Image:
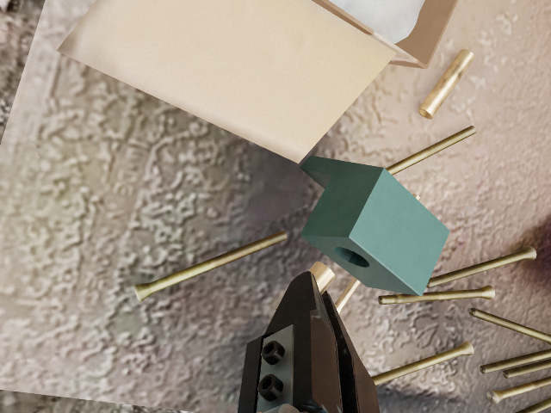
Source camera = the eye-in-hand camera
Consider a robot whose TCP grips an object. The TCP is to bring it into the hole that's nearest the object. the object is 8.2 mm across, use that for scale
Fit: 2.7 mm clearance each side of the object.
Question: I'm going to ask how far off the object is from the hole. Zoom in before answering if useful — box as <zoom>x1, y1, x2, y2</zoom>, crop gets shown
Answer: <zoom>270, 200, 400, 330</zoom>
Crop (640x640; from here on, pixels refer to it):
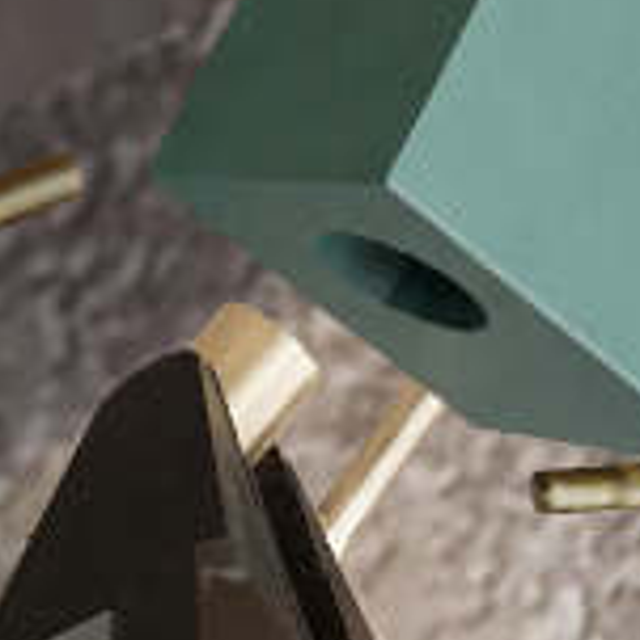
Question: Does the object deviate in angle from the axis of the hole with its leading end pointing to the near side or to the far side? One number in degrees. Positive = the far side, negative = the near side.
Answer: 2.3
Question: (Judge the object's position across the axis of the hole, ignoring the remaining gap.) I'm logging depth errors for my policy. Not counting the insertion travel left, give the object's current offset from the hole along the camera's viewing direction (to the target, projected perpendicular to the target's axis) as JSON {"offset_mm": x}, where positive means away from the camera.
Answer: {"offset_mm": -10}
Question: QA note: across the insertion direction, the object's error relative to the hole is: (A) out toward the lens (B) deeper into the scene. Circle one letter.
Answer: A
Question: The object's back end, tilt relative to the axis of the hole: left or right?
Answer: left
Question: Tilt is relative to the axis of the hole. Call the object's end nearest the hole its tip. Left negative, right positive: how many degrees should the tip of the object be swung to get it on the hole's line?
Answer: -12.2°
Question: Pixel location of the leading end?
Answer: (272, 343)
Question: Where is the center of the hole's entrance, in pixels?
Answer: (399, 282)
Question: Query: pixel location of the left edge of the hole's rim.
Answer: (313, 237)
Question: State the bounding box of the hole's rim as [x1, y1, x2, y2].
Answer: [313, 231, 487, 331]
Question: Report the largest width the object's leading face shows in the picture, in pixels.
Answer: 126 px
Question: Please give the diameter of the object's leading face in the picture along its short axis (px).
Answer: 34 px
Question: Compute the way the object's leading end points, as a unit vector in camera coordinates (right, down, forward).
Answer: [0.65, -0.69, 0.30]
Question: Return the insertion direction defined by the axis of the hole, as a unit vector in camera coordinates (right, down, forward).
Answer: [0.48, -0.82, 0.31]
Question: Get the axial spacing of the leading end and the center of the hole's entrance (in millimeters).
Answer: 11 mm
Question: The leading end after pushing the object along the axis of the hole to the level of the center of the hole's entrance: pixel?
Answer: (344, 204)
